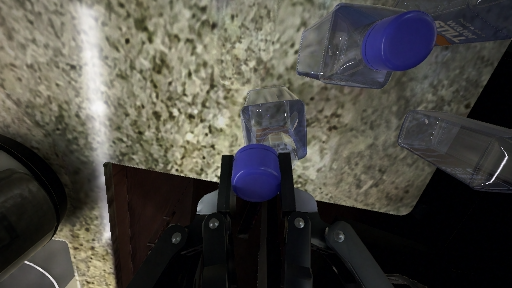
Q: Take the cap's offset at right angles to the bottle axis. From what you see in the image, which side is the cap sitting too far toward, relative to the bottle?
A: The left

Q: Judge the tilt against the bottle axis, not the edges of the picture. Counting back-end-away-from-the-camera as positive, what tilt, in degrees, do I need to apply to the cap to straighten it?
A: -16 degrees

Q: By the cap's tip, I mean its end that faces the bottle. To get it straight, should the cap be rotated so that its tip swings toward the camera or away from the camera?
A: Away from the camera
